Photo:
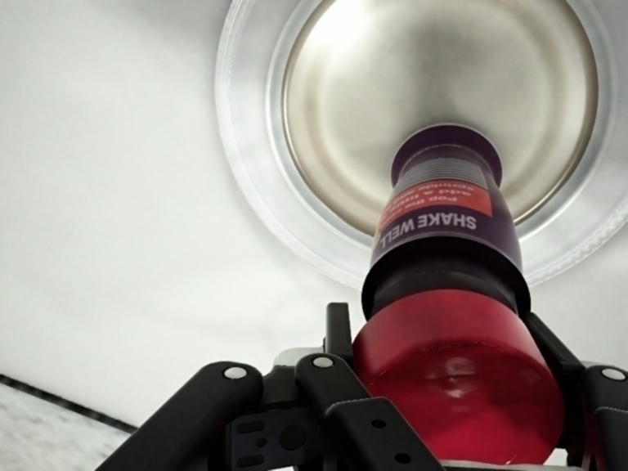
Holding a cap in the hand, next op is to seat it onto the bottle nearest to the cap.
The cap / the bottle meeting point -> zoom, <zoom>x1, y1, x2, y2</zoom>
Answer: <zoom>310, 191, 590, 471</zoom>
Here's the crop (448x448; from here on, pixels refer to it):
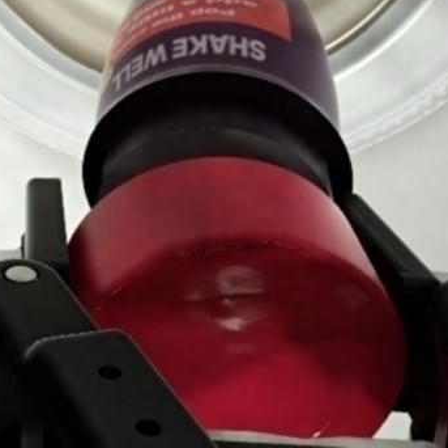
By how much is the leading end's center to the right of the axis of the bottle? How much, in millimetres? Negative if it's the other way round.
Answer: -0.6
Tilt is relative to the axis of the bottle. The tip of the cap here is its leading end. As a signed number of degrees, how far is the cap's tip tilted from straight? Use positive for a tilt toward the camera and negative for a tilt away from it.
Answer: -6°
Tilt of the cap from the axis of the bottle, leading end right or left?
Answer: left
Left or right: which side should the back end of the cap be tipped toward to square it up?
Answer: Left
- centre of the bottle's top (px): (212,223)
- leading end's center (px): (207,285)
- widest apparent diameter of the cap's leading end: 303 px
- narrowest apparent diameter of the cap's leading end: 239 px
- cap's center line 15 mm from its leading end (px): (225,349)
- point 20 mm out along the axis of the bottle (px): (210,306)
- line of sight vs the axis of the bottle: 41 deg
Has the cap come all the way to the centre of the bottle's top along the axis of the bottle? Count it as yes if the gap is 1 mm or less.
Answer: no
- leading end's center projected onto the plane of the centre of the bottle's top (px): (208,224)
